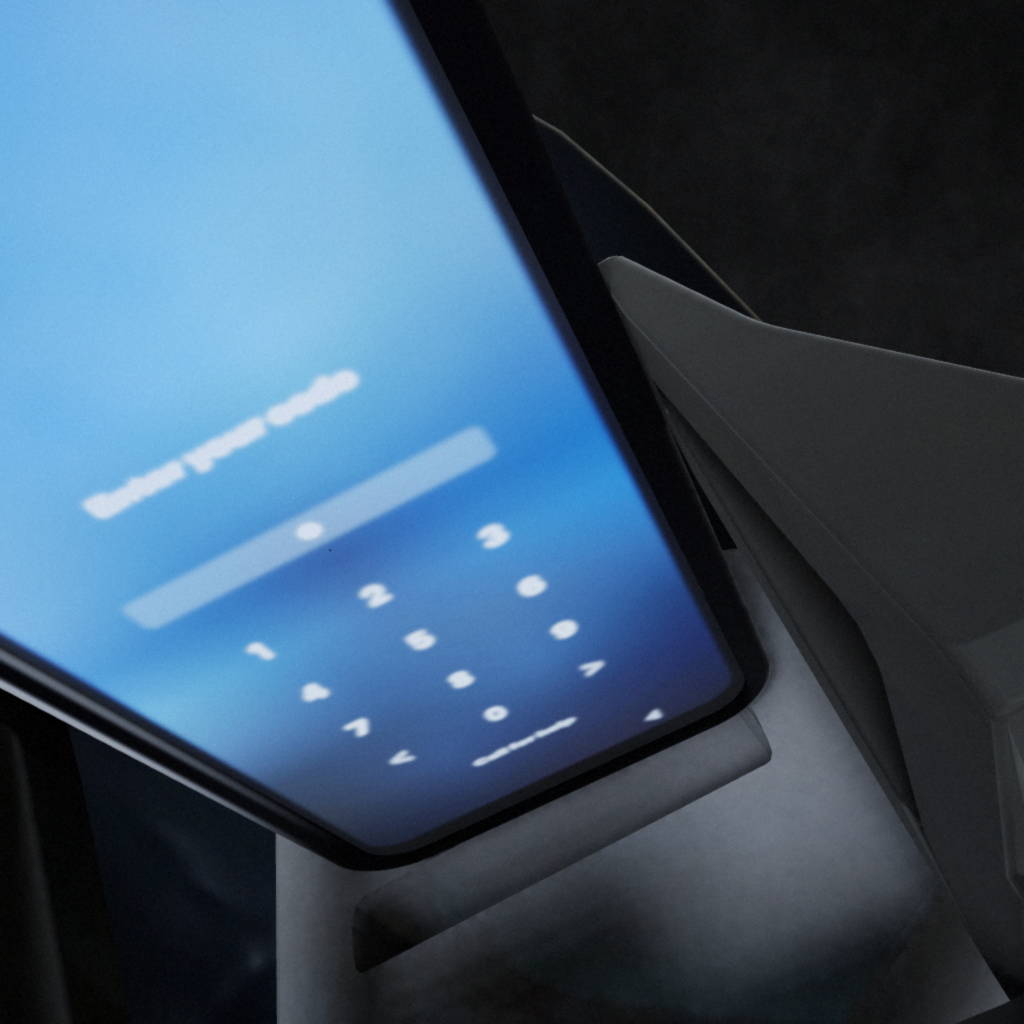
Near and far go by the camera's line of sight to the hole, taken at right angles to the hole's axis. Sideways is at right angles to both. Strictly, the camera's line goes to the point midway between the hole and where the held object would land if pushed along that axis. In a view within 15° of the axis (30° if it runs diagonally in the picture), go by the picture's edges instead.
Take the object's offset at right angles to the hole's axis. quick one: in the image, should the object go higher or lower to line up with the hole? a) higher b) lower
b
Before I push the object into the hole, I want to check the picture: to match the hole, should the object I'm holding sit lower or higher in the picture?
lower
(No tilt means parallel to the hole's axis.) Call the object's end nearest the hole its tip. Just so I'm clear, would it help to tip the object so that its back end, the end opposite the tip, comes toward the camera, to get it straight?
No
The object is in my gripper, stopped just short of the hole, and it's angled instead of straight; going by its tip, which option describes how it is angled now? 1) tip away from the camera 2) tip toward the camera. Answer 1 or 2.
1
